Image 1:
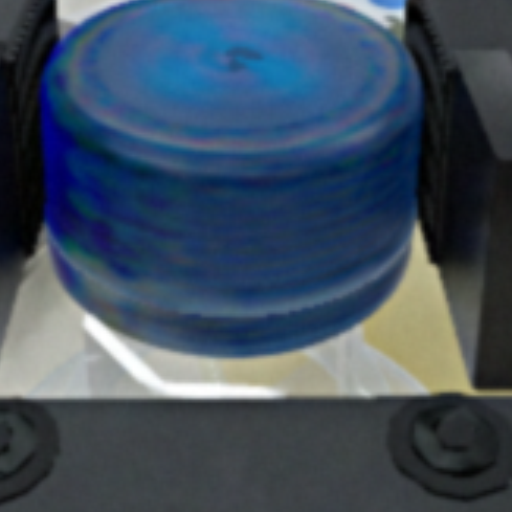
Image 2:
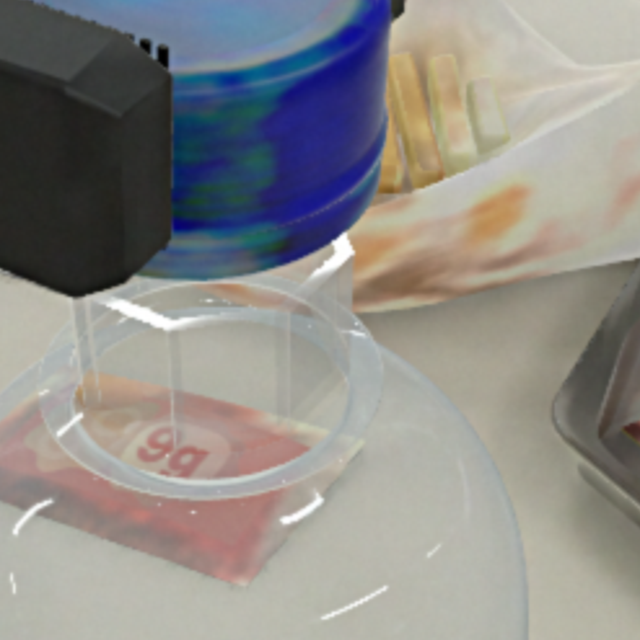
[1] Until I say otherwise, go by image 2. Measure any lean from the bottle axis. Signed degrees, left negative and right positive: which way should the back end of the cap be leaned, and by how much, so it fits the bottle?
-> -2°

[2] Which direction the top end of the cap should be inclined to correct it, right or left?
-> It should be inclined to the left.

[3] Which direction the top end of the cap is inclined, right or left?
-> It is inclined to the right.

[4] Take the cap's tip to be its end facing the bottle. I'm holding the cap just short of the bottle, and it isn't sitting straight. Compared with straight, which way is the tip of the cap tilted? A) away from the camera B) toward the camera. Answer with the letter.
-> A

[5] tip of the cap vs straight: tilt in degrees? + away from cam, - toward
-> +3°

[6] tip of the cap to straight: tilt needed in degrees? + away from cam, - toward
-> -3°
